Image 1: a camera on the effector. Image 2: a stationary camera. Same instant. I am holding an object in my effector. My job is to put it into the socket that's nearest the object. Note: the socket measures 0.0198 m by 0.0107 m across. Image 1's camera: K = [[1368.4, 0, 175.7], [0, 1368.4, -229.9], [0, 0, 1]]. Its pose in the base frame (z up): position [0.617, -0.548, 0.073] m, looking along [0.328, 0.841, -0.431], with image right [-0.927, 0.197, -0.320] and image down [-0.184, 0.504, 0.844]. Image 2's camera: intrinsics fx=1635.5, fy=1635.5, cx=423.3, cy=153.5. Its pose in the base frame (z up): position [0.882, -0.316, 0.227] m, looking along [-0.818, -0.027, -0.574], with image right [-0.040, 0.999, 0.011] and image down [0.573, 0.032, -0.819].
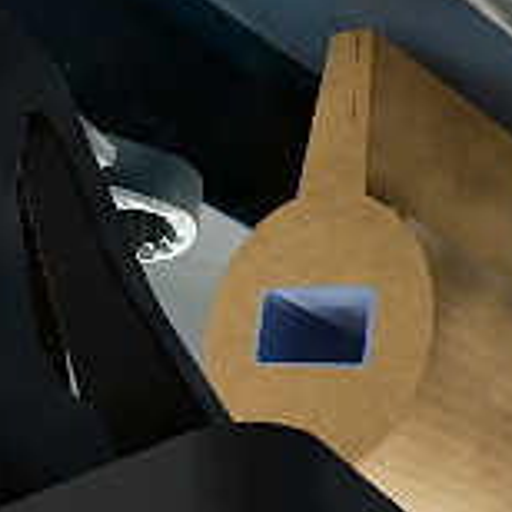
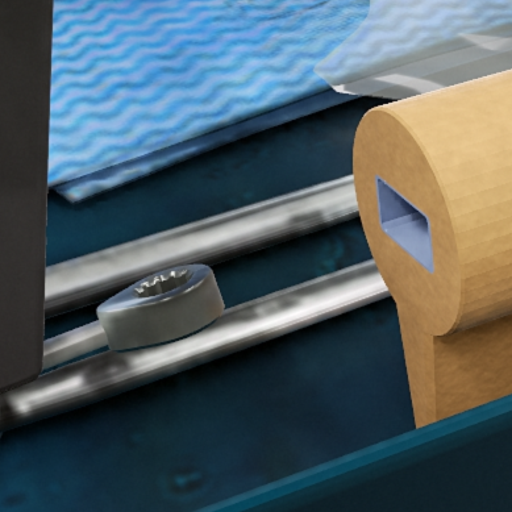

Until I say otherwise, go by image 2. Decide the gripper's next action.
Tilt the object's back end 4° toward the top of the picture and 8° to the near side, pivoting on its leading end. Turn it 14° clockwise, as seen from its back end. Move the object 2.1 mm to the near side. Then slide it straight in.
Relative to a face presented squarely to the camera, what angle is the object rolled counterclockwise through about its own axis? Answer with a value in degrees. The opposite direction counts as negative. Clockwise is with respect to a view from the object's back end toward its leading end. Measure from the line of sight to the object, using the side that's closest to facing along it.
-17
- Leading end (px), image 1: (171, 234)
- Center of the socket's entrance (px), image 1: (312, 326)
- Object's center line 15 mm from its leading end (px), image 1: (109, 180)
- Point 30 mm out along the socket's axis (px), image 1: (186, 260)
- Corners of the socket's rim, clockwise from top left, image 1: (266, 290), (371, 288), (363, 364), (255, 361)
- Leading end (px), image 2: (217, 286)
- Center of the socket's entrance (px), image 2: (403, 223)
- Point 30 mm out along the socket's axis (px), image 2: (248, 271)
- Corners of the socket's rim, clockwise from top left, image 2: (377, 176), (427, 218), (431, 272), (382, 228)
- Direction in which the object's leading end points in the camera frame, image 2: [0.90, -0.35, 0.25]
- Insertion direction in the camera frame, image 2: [0.88, -0.26, 0.39]
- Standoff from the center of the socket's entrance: 35.5 mm
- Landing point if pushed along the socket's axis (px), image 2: (401, 229)
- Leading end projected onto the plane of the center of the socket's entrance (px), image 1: (321, 314)
